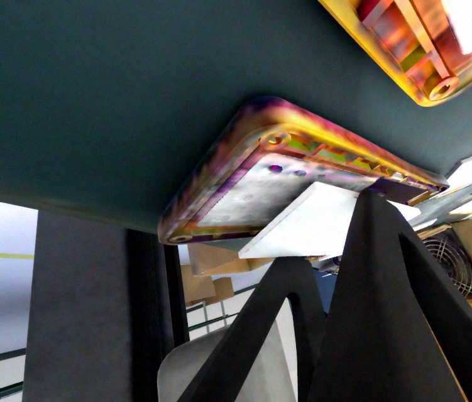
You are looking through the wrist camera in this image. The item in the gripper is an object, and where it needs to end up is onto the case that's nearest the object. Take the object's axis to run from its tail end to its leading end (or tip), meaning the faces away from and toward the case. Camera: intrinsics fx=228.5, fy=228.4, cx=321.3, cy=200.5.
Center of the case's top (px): (351, 207)
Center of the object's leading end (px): (337, 227)
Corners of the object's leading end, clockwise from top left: (237, 252), (315, 179), (419, 208), (347, 249)
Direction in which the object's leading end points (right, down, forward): [-0.29, -0.84, 0.46]
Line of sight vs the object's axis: 70°
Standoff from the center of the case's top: 7.5 mm
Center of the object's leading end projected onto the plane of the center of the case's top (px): (330, 209)
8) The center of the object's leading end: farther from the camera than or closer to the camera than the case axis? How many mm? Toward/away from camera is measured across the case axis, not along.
8.2 mm closer
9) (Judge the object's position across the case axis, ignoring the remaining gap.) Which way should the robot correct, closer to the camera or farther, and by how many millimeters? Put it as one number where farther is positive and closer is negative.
+8.2 mm
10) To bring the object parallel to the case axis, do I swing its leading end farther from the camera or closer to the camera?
Closer
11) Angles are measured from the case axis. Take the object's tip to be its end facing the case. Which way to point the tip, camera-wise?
Toward the camera.
